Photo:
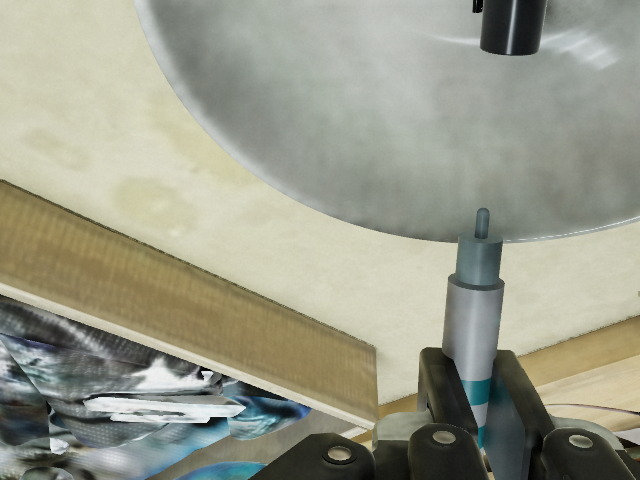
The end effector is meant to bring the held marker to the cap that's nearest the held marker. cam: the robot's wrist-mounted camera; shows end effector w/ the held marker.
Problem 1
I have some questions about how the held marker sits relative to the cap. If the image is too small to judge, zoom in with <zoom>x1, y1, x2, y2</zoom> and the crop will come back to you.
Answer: <zoom>260, 0, 640, 380</zoom>
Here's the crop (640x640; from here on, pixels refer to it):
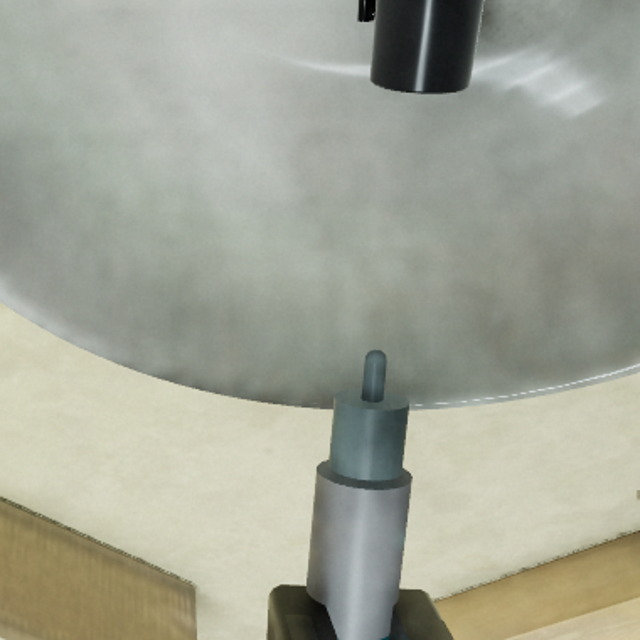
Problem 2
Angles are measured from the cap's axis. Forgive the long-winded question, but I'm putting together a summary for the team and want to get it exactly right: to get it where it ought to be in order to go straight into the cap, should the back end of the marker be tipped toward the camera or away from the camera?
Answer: Away
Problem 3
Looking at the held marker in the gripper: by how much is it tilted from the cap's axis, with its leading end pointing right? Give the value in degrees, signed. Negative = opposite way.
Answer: -1
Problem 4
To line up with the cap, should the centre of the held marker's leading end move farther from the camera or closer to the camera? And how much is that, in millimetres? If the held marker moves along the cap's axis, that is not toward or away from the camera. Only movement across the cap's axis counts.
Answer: Farther, 14.7 mm
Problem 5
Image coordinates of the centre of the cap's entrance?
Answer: [419, 83]
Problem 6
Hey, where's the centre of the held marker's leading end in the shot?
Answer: [376, 349]
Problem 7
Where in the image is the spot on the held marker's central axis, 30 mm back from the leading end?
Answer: [355, 566]
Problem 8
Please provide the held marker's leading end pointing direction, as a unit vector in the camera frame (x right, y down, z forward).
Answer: [0.03, -0.96, -0.29]
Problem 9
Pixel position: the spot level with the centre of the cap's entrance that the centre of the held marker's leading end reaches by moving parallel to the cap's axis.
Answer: [405, 108]
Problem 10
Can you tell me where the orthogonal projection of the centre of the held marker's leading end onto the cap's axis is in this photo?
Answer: [391, 308]
